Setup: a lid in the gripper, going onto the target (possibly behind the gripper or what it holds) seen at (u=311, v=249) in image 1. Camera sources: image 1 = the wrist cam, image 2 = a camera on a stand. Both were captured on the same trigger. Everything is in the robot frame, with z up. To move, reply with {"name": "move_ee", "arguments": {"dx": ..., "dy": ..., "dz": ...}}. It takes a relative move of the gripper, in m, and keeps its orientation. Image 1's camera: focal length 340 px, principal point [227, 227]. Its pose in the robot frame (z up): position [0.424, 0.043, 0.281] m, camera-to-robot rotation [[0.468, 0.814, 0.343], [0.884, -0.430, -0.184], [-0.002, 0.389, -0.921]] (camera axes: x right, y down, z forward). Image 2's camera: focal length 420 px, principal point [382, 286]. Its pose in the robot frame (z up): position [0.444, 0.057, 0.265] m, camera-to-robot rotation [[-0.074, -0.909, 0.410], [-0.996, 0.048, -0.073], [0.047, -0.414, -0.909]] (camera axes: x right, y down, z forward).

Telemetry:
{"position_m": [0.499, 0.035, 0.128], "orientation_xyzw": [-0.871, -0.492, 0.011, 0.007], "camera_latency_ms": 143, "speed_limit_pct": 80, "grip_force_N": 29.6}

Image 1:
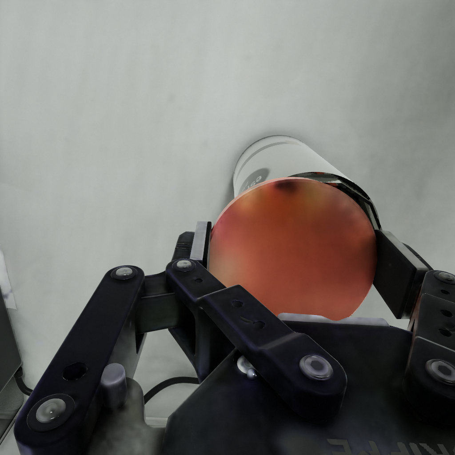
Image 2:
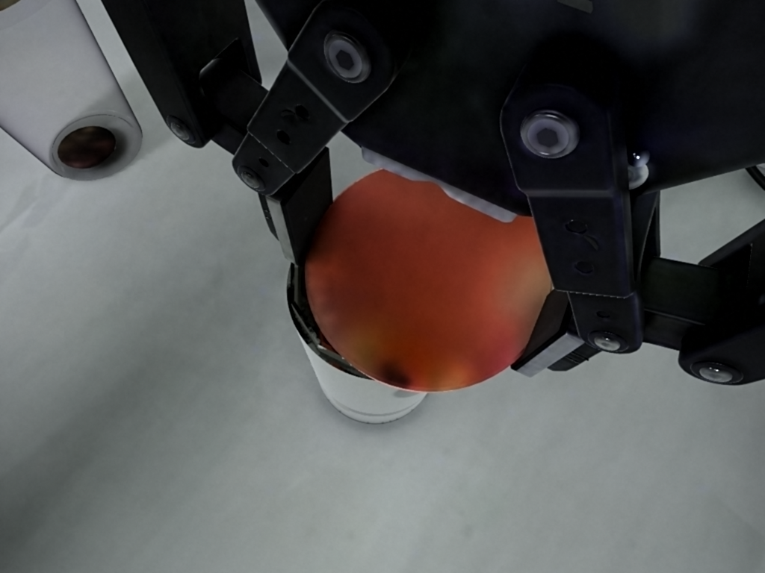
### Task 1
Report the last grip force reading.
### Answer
29.6 N
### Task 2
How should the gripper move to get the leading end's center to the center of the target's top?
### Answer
{"name": "move_ee", "arguments": {"dx": 0.006, "dy": 0.012, "dz": -0.008}}
